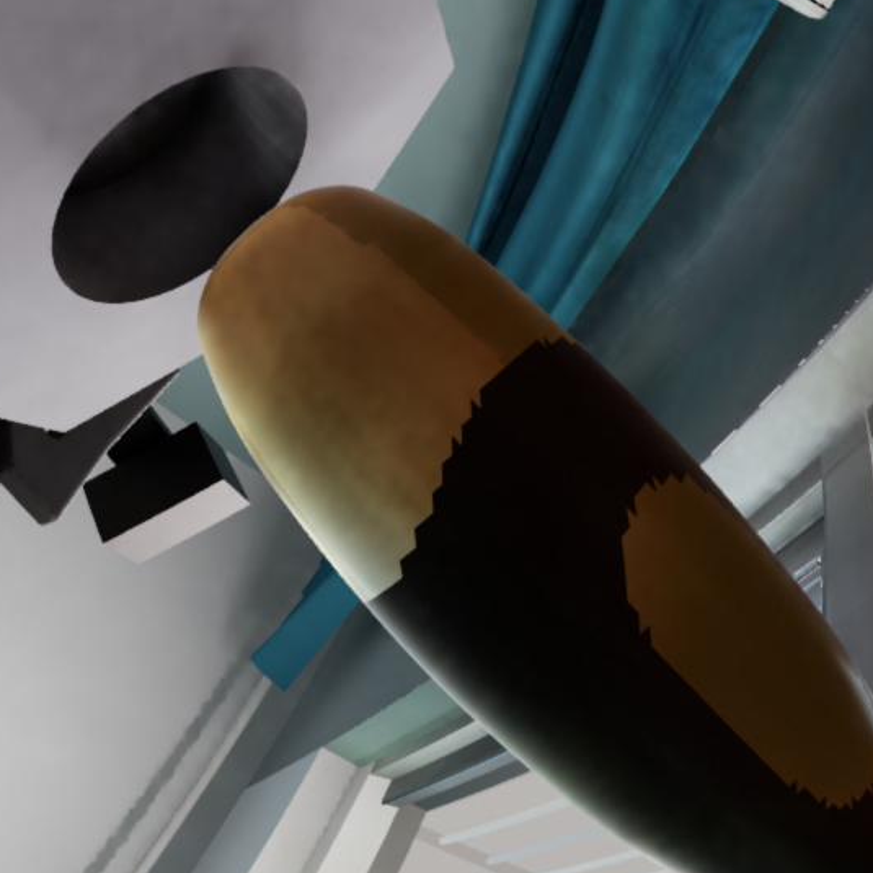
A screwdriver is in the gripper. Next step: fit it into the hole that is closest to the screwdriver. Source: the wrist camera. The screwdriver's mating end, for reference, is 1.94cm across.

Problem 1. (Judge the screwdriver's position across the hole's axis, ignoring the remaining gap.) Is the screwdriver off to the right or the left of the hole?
It's off to the right.
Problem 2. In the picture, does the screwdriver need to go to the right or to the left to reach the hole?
It needs to go to the left.
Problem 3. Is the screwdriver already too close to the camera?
No
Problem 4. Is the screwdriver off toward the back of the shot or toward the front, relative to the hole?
Toward the back
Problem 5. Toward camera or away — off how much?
3.7 mm away from the camera.
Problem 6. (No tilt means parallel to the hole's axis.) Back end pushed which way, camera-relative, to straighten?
Toward the camera.
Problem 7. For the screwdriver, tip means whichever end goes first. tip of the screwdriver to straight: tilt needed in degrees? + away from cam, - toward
+5.8°
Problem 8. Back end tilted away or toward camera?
away
